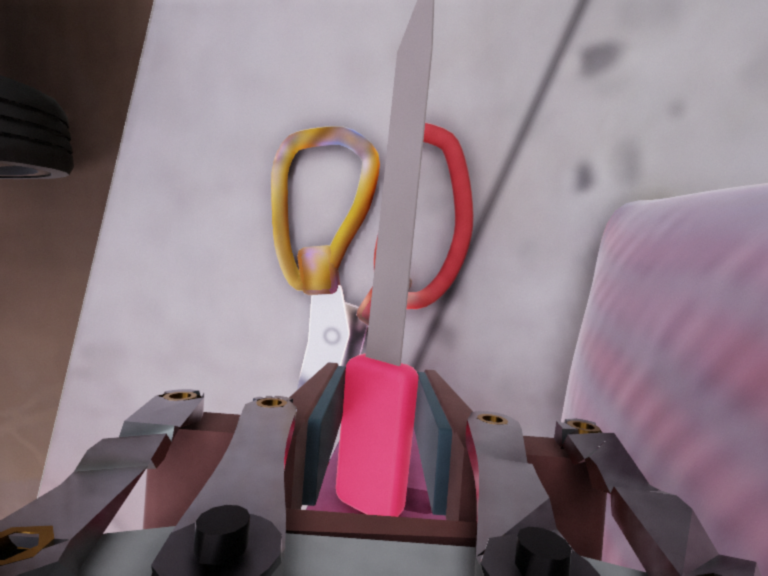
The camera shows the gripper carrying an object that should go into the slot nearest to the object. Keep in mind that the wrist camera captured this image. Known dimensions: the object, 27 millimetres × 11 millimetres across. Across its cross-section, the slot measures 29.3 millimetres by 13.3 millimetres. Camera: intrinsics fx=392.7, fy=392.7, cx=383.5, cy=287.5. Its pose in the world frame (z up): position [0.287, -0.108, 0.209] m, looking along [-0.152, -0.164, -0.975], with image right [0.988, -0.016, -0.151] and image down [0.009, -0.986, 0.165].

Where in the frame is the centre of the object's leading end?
(368, 506)
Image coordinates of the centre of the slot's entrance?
(397, 496)
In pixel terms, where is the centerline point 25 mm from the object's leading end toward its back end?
(374, 445)
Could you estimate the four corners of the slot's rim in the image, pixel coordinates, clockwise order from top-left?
(364, 480), (434, 492), (433, 515), (358, 501)
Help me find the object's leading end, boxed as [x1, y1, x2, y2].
[335, 487, 402, 529]
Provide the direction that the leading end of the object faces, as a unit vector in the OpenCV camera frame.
[-0.09, 0.99, 0.14]
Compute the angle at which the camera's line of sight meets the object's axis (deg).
53.0
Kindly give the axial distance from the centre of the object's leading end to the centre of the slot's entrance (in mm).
1.1
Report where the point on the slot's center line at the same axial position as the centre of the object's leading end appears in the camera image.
(397, 494)
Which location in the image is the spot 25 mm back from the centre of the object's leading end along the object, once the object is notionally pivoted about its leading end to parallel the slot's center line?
(373, 447)
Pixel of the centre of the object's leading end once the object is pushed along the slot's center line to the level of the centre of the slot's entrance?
(368, 509)
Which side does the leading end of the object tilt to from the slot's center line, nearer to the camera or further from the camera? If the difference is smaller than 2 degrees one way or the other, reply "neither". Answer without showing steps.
Nearer
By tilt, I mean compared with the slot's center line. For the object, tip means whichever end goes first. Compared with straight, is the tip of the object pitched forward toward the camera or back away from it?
The tip is pitched forward toward the camera.
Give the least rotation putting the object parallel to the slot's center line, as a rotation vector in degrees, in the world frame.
[2, 0, 0]
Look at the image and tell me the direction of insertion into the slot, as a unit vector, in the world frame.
[-0.09, -1.00, 0.00]
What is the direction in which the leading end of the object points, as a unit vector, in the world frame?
[-0.10, -0.99, 0.04]
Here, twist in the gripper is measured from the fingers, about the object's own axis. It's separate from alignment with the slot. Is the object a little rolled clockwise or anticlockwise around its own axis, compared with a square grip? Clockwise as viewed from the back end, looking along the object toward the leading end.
Clockwise
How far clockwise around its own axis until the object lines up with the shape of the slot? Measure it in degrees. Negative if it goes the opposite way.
-22.4
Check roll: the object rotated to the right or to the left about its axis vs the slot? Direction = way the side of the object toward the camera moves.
Left
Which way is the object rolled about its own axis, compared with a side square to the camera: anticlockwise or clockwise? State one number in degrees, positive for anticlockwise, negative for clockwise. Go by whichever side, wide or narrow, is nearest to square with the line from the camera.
-29.3
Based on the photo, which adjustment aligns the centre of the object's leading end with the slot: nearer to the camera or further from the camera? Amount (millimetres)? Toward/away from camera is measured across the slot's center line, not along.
8.6 mm further
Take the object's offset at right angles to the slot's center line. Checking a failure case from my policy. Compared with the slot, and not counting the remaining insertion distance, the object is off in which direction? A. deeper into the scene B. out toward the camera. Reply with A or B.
B
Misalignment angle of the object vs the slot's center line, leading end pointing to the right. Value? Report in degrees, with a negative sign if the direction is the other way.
-0.7
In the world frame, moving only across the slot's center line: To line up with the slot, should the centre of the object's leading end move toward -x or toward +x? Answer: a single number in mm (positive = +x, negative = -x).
9.9
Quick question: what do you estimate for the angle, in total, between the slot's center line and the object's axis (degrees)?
2.5
